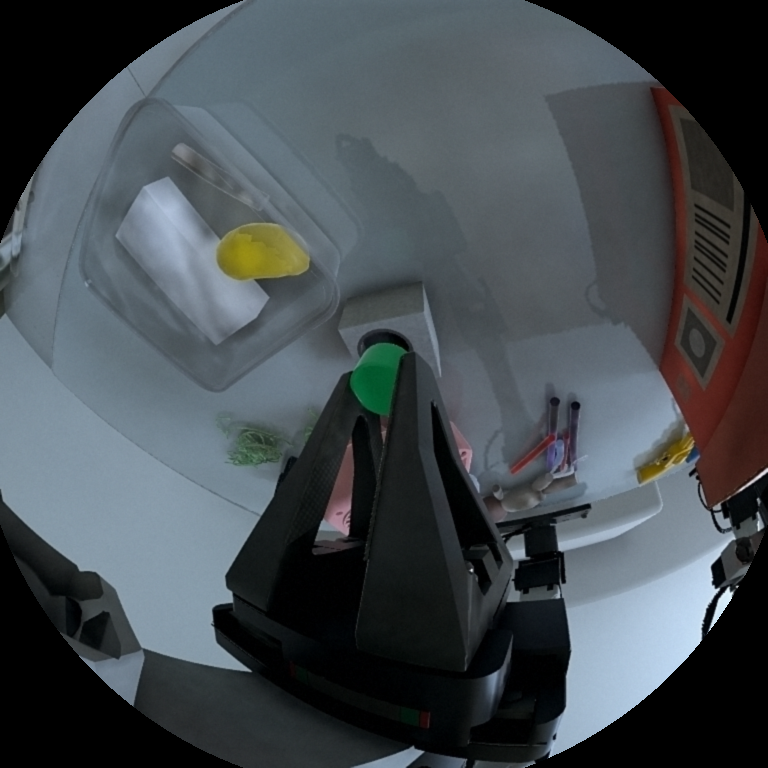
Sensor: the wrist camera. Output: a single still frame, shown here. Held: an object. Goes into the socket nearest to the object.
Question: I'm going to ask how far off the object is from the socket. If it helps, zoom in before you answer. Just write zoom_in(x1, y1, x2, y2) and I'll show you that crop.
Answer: zoom_in(300, 210, 520, 430)
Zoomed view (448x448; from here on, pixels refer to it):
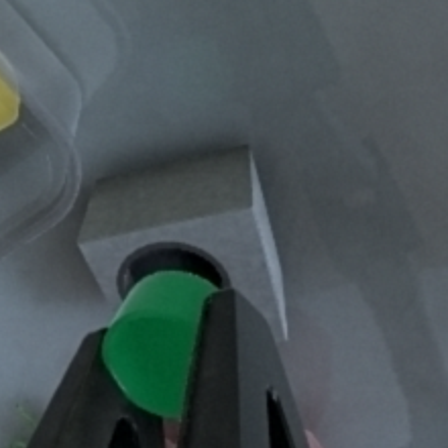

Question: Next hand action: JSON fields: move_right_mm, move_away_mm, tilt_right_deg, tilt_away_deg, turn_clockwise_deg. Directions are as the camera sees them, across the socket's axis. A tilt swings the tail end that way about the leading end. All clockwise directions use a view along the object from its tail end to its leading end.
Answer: {"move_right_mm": -2.3, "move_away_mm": 17.6, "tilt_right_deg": 12, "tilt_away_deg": 10, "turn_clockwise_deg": 0}

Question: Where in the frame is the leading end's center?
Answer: (182, 325)

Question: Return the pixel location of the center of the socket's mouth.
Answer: (173, 288)

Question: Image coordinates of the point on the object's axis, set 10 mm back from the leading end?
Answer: (166, 360)

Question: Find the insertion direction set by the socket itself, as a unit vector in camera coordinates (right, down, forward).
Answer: [0.07, -0.76, 0.65]

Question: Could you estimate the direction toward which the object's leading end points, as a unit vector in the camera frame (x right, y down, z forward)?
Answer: [0.26, -0.61, 0.75]

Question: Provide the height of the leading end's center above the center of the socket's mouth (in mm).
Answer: 27.8 mm

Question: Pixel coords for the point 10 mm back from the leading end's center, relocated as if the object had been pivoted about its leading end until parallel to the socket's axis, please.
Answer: (178, 370)

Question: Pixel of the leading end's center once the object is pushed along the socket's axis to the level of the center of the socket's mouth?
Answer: (190, 228)
